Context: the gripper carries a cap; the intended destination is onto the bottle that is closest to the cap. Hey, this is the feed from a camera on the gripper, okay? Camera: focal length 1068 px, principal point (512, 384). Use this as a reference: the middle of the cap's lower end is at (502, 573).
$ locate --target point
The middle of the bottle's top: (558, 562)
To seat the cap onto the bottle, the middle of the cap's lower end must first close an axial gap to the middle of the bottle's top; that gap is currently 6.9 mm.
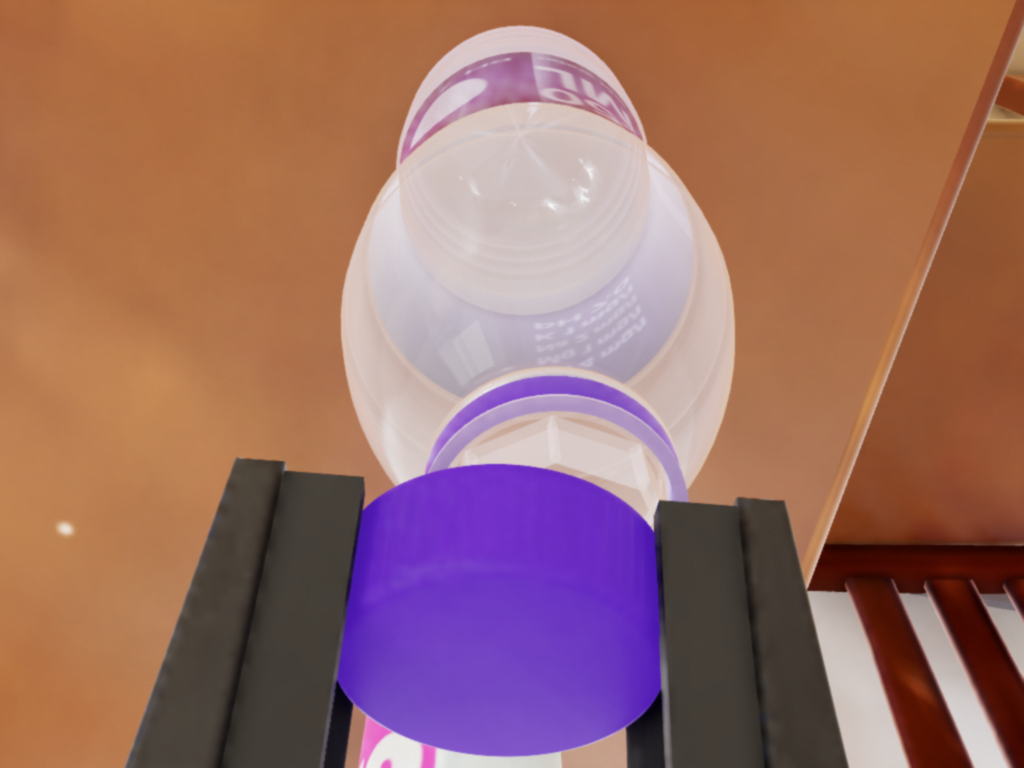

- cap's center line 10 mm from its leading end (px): (498, 659)
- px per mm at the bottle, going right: 9.2
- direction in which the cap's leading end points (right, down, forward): [0.03, -0.67, 0.74]
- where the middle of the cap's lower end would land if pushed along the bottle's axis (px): (502, 536)

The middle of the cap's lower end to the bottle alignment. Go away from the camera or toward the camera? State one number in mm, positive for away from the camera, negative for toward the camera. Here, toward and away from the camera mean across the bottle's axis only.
3.7

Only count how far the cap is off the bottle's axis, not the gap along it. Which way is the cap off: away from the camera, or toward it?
toward

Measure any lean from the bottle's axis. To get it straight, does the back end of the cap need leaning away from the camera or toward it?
Toward the camera

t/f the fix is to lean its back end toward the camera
true

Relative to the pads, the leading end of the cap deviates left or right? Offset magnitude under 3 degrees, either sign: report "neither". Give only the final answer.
neither

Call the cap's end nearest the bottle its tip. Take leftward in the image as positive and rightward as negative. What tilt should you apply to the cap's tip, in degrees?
3°

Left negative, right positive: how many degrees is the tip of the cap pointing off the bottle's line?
3°
